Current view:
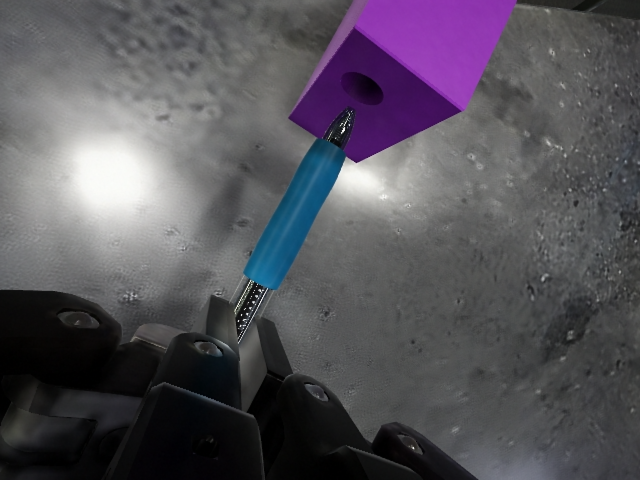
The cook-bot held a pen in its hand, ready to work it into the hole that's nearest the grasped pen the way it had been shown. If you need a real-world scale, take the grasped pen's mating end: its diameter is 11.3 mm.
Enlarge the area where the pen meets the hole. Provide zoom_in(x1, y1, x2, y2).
zoom_in(240, 50, 450, 260)
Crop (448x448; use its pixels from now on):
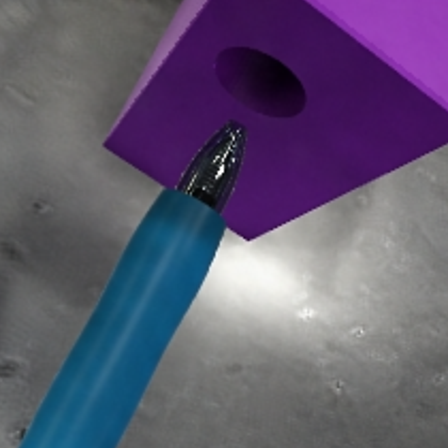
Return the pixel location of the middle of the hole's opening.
(259, 84)
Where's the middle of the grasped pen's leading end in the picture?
(238, 126)
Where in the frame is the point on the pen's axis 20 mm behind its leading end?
(167, 261)
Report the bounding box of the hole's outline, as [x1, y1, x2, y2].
[214, 46, 306, 117]
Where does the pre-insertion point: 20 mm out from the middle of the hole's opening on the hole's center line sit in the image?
(193, 209)
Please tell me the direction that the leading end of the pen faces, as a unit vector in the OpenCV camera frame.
[0.46, -0.89, 0.02]
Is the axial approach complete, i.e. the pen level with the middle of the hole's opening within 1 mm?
No
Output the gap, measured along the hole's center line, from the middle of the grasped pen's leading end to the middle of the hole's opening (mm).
7.6
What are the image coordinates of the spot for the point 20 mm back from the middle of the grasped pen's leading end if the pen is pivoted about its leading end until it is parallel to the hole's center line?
(169, 256)
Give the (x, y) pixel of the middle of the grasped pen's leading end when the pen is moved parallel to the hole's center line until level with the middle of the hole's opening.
(263, 78)
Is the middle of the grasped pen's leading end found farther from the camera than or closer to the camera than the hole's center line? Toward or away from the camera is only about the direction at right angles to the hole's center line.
Closer
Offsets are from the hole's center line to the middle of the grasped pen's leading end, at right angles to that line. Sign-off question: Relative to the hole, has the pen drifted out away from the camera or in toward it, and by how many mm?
In toward the camera, 1.6 mm
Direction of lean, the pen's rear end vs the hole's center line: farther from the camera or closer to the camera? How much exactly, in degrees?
7° farther
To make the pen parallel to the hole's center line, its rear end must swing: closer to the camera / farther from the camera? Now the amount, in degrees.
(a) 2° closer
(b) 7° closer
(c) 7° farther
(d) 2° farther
b
